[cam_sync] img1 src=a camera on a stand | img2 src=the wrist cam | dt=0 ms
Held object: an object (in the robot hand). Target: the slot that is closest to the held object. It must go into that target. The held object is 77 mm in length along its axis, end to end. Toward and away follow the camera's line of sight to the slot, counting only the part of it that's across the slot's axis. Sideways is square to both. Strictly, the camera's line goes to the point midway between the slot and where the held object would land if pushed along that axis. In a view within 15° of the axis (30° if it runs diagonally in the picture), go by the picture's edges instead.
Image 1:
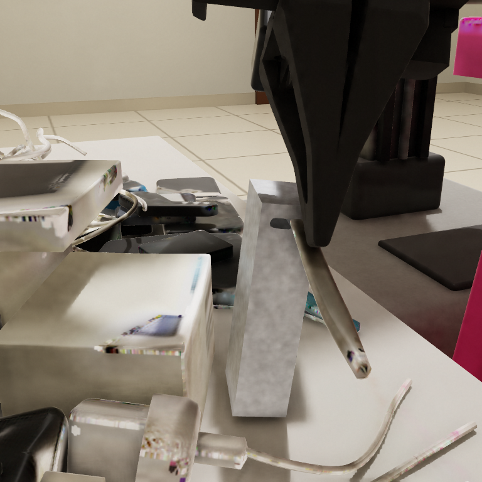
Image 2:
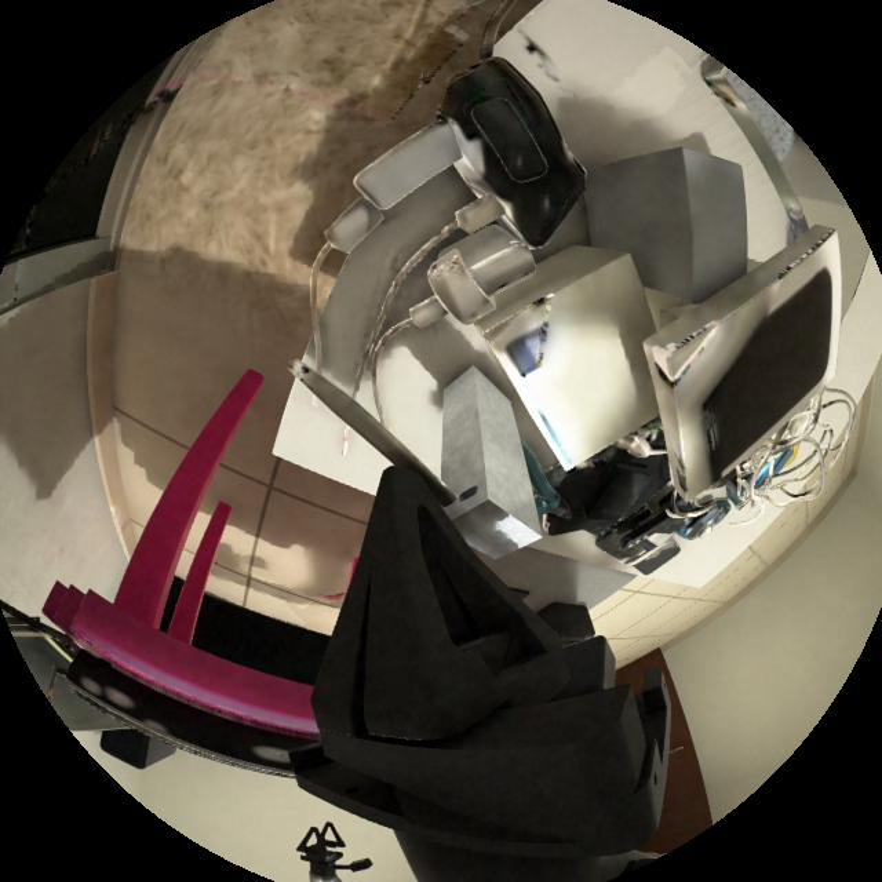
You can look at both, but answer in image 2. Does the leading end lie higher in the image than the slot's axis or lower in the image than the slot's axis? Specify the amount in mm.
lower, 6.3 mm
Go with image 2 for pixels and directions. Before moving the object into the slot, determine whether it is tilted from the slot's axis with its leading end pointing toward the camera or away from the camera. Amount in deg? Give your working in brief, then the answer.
If it were straight, the object would be seen about 56° from end-on
It's seen about 70° from end-on
Its tail end leans 70 - 56 = 14° away from the camera, so its leading end points toward the camera
Answer: toward, 14 degrees
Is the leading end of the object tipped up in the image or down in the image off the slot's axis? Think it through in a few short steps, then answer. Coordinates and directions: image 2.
Leading end at [452, 503]
50 mm back along its center line: [346, 411]
If it were straight, that would be at [337, 425]
The difference has a component of 16.4 px up in the image
At about 3.09 px/mm, that's 16.4 / 3.09 = 5.3 mm
Its tail end leans asin(5.3 / 50) = 6° that way, so its leading end points down in the image
Answer: down
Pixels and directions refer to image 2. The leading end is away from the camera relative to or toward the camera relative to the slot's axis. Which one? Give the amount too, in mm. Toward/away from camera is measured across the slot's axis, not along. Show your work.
Image 2: leading end at [452, 503], slot at [468, 493]
Image 1: leading end at [299, 220], slot at [281, 223]
Let g be the gap along the axis, d the offset away from image 2's camera, and s the offset downward in image 2
s ≈ 6.3 mm
In image 2 it looks 2.8 mm out along the axis: 0.82 g + 0.58 d - 0.02 s = 2.8
In image 1 it looks 2.2 mm out along the axis: 0.38 g + 0.92 d - 0.05 s = 2.2
Solving: g = 2.3 mm, d = 1.8 mm
Answer: away, 1.8 mm
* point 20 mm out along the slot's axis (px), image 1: [292, 242]
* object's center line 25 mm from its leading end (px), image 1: [315, 260]
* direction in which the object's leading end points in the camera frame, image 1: [-0.15, -0.59, 0.80]
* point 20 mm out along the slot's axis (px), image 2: [428, 465]
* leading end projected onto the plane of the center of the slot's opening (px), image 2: [456, 506]
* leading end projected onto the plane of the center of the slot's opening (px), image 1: [297, 218]
